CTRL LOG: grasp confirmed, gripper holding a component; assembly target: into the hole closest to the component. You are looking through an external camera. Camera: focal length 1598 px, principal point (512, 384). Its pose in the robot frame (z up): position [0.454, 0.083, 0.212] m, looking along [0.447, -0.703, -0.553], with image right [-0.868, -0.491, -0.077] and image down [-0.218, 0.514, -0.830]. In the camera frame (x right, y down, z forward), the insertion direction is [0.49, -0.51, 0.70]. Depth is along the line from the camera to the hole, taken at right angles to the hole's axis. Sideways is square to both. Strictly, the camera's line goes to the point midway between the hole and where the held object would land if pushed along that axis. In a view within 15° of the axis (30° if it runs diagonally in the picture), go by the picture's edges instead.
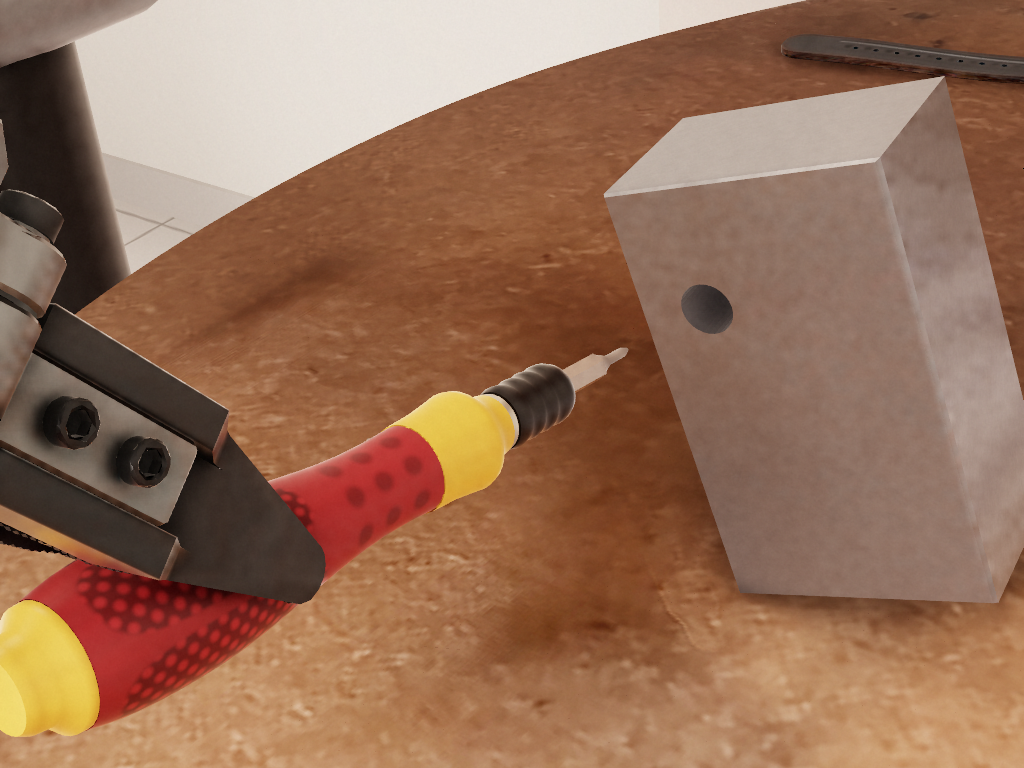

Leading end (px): (627, 349)
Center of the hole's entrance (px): (706, 309)
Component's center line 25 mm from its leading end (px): (536, 399)
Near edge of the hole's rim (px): (721, 292)
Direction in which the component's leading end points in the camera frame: [0.62, -0.33, 0.71]
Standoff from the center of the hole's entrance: 20.7 mm
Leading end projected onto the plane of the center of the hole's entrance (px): (678, 291)
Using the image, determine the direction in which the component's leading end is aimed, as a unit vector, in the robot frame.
[-0.15, -0.97, -0.16]
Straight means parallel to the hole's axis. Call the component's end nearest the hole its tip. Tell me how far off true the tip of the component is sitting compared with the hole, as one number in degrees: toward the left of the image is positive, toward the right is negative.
-13°
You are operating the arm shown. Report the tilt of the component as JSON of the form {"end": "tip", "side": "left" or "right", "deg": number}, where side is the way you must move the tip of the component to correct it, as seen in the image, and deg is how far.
{"end": "tip", "side": "left", "deg": 13}
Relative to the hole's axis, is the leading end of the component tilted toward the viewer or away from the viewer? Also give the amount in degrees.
3° away
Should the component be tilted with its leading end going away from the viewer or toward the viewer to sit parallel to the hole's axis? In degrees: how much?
3° toward
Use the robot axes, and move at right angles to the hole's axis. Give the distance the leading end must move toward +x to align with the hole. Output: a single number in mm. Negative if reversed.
-5.4
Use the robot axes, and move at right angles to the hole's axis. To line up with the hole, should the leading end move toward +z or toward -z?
-z
